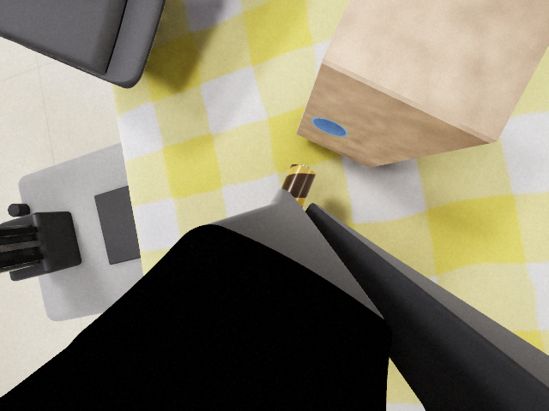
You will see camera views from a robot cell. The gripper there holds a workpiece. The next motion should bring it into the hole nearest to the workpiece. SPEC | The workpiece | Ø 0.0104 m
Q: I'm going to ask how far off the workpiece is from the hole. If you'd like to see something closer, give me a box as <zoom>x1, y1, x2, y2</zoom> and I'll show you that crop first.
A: <zoom>250, 90, 360, 200</zoom>
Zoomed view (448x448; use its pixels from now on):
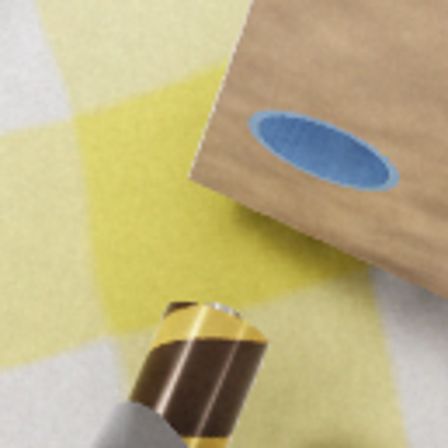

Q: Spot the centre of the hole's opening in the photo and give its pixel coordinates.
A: (322, 152)

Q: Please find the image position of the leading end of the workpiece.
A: (223, 311)

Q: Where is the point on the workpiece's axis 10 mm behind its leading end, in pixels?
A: (183, 408)

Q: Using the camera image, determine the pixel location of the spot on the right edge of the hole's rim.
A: (387, 181)

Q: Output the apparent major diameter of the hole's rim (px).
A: 141 px

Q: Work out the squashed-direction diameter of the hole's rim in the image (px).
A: 48 px

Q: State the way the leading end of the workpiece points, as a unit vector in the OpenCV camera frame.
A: [0.38, -0.92, 0.08]

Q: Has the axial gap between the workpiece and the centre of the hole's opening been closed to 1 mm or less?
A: No

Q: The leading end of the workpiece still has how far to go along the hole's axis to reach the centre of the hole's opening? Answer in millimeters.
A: 14.3 mm

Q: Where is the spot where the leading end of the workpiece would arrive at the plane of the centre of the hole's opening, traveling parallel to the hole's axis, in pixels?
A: (288, 170)

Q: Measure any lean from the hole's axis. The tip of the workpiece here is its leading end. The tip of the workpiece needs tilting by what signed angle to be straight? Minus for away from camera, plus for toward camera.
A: +9.4°

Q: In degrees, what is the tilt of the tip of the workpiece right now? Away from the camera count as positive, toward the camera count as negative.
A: +9.4°

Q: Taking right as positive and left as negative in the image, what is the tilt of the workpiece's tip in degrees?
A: -2.5°

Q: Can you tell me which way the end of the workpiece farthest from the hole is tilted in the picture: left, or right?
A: Right

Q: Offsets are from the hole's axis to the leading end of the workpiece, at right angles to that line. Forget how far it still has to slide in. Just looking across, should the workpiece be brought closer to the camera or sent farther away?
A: closer

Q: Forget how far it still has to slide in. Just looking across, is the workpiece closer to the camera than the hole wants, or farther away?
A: farther away
